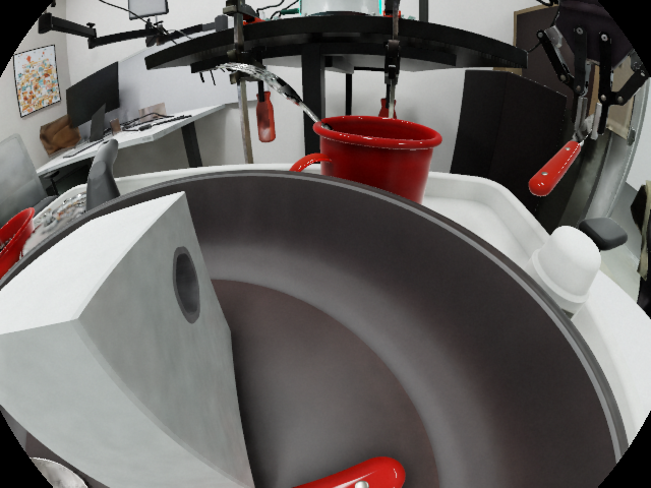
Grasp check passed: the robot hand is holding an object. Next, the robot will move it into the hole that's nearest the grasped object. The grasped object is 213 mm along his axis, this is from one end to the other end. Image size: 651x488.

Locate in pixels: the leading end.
(534, 191)

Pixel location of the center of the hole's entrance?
(187, 282)

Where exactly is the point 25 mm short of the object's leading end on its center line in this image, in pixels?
(549, 175)

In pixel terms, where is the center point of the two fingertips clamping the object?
(585, 133)

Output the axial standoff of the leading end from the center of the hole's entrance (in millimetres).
190

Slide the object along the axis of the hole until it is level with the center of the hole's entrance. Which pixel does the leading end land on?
(185, 274)

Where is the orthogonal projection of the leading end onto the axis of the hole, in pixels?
(535, 195)

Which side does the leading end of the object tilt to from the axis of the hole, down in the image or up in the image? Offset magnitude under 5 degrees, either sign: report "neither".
Down

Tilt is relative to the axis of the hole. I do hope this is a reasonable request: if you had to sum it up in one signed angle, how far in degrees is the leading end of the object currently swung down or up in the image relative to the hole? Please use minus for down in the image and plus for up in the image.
-20°

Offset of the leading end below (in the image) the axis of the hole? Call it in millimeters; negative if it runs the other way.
-3

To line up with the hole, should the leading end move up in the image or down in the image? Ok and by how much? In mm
3 mm down

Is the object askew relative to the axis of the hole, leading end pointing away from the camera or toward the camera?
Away

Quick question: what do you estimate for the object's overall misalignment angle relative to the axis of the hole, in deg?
23
